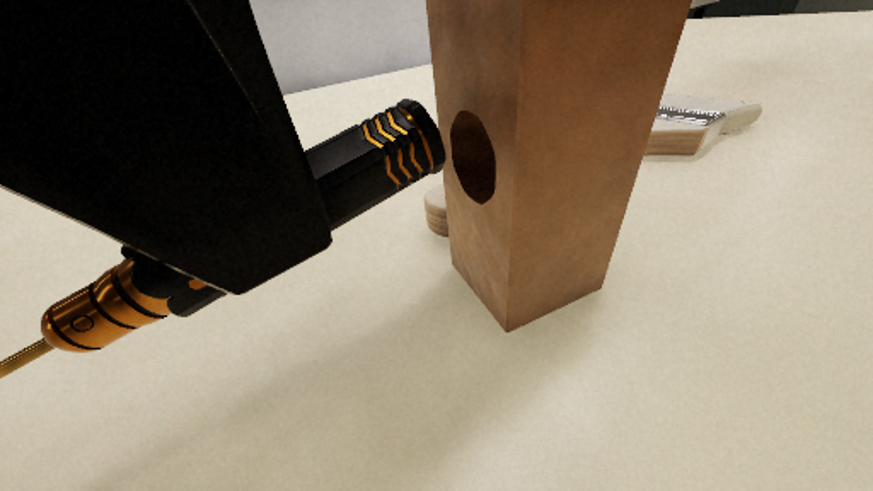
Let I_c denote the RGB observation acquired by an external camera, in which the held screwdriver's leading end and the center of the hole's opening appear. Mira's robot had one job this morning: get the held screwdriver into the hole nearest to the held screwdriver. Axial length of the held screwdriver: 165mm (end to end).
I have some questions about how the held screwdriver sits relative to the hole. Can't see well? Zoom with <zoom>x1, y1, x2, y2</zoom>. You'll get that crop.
<zoom>320, 0, 580, 260</zoom>
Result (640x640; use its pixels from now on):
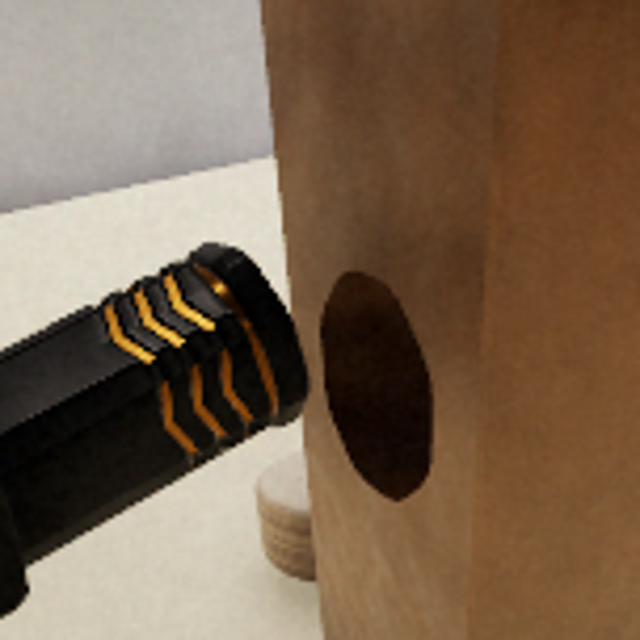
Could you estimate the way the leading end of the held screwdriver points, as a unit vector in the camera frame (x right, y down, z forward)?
[0.81, -0.54, 0.23]
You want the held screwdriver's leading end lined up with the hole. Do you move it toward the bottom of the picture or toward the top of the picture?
Down
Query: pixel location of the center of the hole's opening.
(371, 391)
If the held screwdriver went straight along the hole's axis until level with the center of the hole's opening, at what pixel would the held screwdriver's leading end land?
(334, 312)
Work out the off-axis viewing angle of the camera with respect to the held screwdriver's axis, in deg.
68
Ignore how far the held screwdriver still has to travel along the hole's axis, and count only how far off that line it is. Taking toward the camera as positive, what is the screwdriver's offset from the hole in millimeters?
-4.6 mm
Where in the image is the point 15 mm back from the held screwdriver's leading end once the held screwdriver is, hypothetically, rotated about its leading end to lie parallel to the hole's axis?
(121, 364)
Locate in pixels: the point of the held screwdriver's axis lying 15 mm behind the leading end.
(136, 398)
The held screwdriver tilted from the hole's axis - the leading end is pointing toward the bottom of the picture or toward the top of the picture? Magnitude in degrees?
13° up
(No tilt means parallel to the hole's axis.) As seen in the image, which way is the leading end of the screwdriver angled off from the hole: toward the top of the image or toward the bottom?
top
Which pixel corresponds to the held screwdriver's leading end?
(260, 330)
